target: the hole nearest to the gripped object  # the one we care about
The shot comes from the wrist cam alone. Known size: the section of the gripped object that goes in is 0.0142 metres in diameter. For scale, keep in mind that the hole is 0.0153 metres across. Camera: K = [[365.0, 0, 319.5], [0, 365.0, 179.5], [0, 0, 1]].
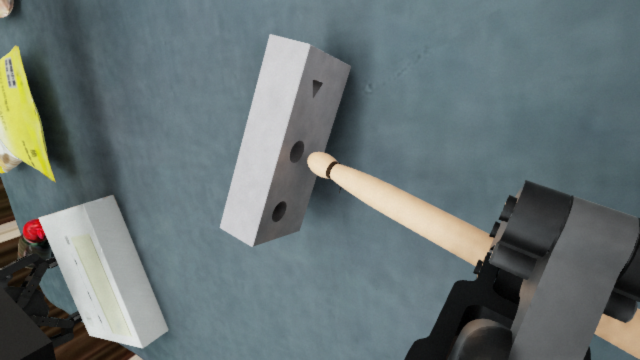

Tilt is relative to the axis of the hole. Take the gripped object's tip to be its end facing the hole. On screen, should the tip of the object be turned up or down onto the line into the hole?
down
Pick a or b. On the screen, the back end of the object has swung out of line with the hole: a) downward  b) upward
a
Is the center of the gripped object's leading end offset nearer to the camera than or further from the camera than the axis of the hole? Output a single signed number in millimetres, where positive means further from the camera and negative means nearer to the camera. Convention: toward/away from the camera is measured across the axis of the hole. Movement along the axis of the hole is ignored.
-2.8
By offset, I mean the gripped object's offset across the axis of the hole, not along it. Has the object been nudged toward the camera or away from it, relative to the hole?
Toward it
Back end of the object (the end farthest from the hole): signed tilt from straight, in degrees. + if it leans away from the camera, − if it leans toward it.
-10°
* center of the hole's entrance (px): (297,151)
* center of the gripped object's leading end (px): (309,157)
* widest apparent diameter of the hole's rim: 24 px
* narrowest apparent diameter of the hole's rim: 12 px
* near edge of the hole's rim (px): (291,149)
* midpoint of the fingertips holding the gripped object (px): (512,269)
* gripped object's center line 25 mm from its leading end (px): (339,173)
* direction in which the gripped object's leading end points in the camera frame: [-0.71, -0.41, 0.58]
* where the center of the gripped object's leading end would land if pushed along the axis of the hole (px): (294,151)
